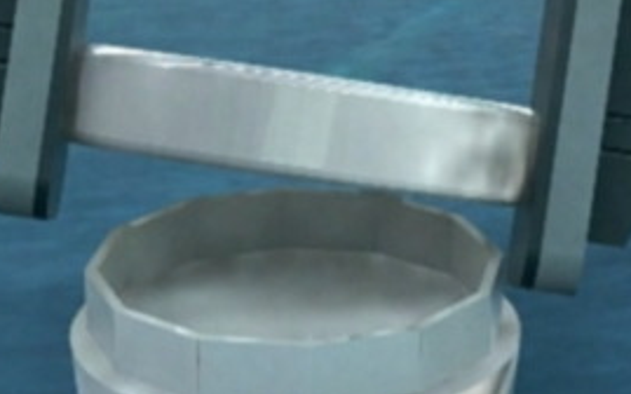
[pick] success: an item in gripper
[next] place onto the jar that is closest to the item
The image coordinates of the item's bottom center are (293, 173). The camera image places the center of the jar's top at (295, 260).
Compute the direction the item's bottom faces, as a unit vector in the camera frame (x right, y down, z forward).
[-0.14, 0.99, -0.02]
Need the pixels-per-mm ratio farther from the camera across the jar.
3.2
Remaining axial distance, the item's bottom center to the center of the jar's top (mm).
11 mm
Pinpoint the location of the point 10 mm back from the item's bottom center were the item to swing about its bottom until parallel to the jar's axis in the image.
(292, 93)
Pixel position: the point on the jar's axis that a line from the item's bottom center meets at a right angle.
(294, 172)
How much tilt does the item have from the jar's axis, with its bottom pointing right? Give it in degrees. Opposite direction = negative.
-9
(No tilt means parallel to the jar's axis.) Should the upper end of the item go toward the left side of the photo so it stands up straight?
Yes
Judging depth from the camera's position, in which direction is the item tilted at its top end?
Away from the camera's position
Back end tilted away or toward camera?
away
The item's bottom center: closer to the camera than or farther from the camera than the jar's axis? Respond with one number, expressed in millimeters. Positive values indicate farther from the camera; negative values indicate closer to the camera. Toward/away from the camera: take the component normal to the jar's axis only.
0
